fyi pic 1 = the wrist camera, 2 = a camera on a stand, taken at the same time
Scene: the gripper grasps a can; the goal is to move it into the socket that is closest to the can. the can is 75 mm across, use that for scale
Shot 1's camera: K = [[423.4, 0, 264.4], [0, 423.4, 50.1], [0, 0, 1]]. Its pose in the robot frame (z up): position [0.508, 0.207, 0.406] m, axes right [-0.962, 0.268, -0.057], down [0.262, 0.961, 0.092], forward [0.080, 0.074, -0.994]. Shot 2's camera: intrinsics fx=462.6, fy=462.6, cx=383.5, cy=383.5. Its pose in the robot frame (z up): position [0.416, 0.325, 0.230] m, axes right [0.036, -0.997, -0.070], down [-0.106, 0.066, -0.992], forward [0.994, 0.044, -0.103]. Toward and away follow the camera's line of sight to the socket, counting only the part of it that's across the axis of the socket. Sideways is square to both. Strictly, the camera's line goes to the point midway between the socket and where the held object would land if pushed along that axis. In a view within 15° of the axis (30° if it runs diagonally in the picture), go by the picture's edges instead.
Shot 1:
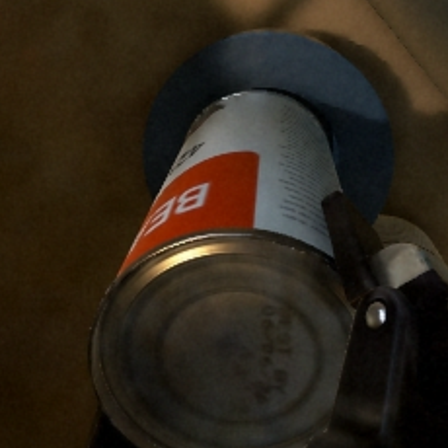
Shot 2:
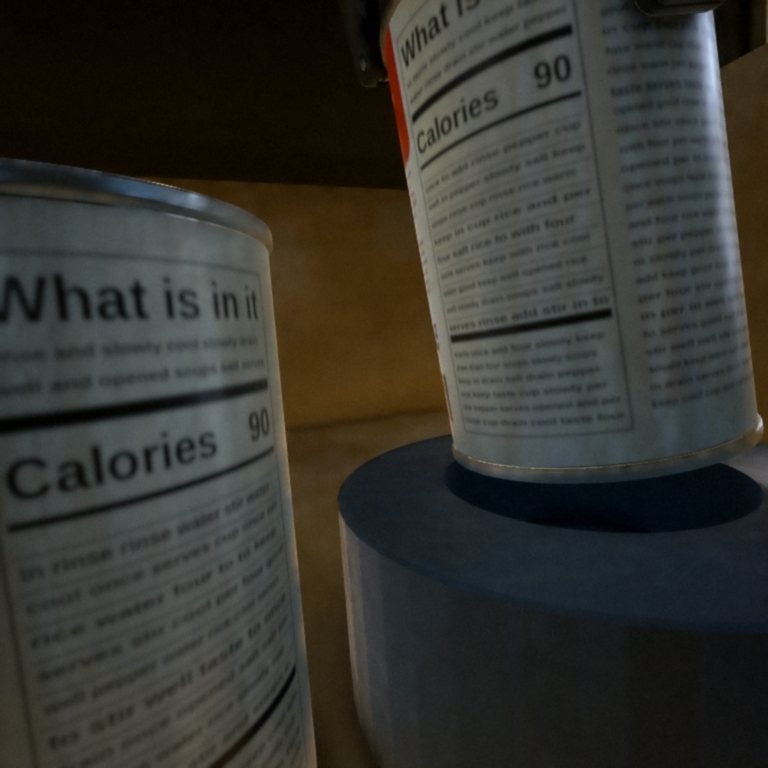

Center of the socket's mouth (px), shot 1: (266, 158)
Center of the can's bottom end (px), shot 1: (256, 160)
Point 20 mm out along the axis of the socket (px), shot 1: (264, 172)
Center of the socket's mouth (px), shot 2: (583, 473)
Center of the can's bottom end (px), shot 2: (588, 434)
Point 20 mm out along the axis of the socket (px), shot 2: (581, 400)
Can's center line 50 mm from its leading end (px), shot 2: (561, 253)
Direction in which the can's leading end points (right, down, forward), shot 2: [0.19, 0.98, 0.10]
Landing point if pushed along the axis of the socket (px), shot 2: (589, 468)
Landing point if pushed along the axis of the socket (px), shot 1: (258, 154)
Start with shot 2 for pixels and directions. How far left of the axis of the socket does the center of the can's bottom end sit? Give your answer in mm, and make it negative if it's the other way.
-1.6
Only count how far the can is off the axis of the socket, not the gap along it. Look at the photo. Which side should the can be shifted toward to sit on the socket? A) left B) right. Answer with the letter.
A
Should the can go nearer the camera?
Yes
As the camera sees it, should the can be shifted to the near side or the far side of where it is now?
the near side
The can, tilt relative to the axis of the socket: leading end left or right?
Right
